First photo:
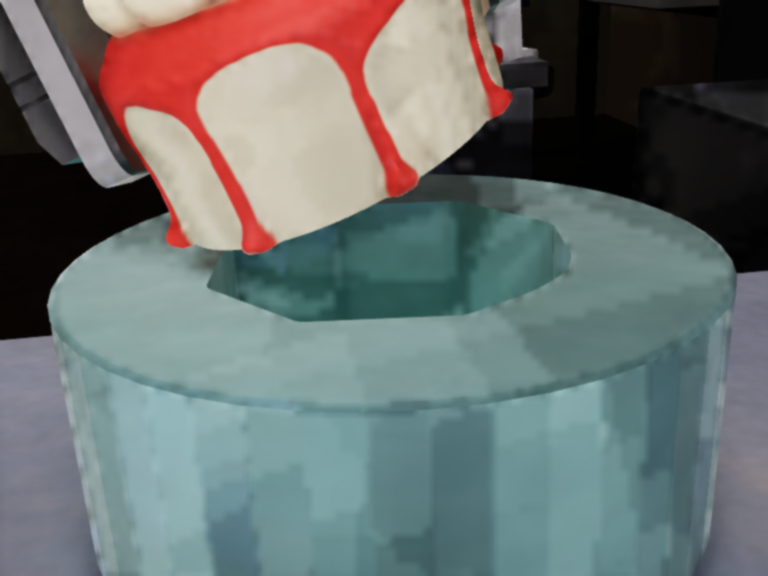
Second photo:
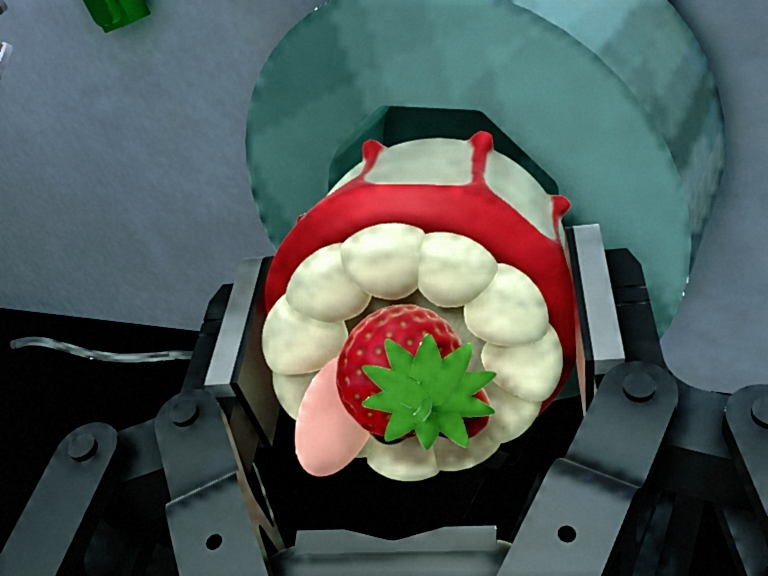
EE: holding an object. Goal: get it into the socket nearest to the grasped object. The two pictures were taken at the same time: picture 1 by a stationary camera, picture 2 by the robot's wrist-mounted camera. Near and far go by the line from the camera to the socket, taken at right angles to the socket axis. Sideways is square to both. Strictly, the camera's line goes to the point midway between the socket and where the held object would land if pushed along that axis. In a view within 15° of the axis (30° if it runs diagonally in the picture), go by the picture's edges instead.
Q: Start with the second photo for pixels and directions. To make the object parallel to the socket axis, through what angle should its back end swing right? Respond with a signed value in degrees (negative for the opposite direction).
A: -11
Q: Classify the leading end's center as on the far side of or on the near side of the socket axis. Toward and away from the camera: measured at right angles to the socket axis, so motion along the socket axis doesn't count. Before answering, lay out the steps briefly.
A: The second photo: leading end at [433, 268], socket at [439, 227]
The first photo: leading end at [342, 149], socket at [389, 250]
Let g be the gap along the axis, d the offset away from the second photo's camera, and s the offset to the right in the second photo
s ≈ 5.1 mm
In the second photo it looks 8.8 mm out along the axis: 0.66 g + 0.75 d - 0.01 s = 8.8
In the first photo it looks 18.9 mm out along the axis: 0.95 g + 0.25 d + 0.19 s = 18.9
Solving: g = 20.5 mm, d = -6.3 mm
So: Near side
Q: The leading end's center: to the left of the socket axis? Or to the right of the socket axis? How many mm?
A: 5.1 mm right
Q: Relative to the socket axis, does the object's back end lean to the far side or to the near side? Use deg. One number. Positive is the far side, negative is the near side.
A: -19
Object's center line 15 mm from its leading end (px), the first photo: [306, 74]
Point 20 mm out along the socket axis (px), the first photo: [384, 147]
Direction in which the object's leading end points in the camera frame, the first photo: [0.39, 0.80, 0.45]
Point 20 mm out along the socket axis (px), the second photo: [406, 268]
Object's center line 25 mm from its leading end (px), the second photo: [423, 321]
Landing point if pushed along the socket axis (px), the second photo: [466, 224]
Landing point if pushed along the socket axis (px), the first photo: [348, 254]
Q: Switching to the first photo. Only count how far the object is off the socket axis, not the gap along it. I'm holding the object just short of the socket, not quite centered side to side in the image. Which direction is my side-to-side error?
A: Leftward.
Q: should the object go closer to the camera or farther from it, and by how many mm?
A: farther from the camera, 1.6 mm
